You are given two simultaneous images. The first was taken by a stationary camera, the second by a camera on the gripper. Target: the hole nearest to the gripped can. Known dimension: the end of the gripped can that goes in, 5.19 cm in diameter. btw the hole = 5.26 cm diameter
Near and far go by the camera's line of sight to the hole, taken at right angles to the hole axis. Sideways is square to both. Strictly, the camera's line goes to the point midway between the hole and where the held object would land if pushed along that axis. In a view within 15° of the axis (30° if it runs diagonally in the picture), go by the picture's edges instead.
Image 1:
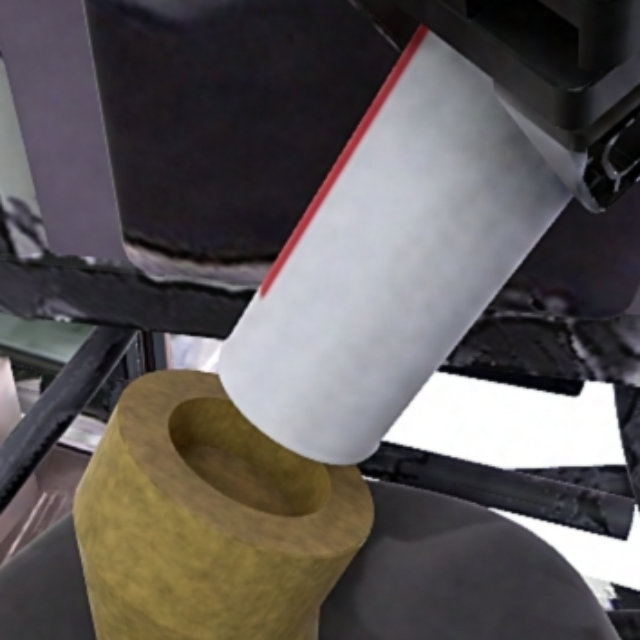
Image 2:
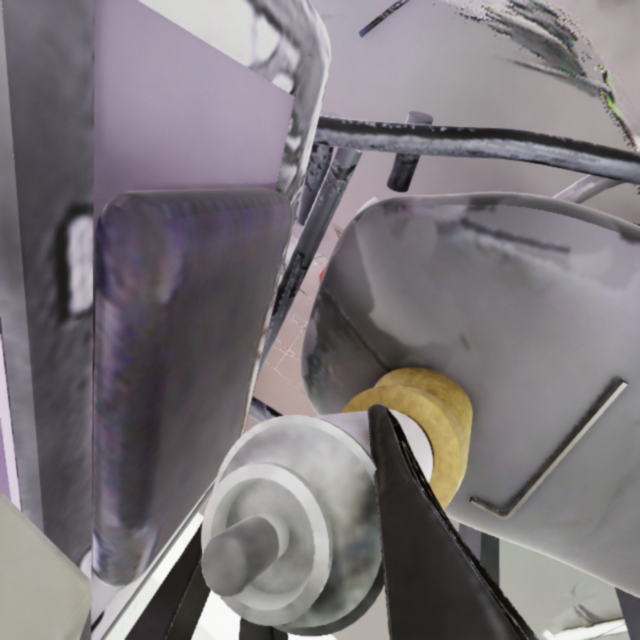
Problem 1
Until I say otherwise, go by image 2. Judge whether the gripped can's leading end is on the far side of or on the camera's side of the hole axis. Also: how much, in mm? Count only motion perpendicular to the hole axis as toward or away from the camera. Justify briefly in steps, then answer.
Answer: Image 2: leading end at (384, 456), hole at (390, 453)
Image 1: leading end at (299, 397), hole at (252, 453)
Let g be the gap along the axis, d the offset away from image 2's camera, and s the offset downward in image 2
s ≈ 0.0 mm
In image 2 it looks 3.7 mm out along the axis: 0.31 g + 0.95 d = 3.7
In image 1 it looks 20.0 mm out along the axis: 0.86 g + 0.23 d - 0.45 s = 20.0
Solving: g = 24.3 mm, d = -4.0 mm
Answer: 4.0 mm to the camera's side
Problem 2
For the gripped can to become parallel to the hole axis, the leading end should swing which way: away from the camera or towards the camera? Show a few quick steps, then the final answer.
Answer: If it were straight, the gripped can would be seen about 19° from end-on
It's seen about 14° from end-on
Its tail end leans 19 - 14 = 5° towards the camera, so its leading end points away from the camera
Answer: Towards
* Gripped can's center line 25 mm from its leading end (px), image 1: (345, 330)
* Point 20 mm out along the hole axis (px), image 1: (282, 400)
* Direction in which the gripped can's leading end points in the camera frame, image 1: [-0.50, 0.72, 0.48]
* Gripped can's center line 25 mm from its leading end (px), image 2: (374, 463)
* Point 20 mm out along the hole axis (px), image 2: (380, 458)
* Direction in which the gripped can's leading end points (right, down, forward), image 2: [0.36, 0.20, 0.91]
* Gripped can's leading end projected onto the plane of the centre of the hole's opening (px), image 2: (396, 450)
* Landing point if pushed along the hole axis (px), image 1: (261, 462)
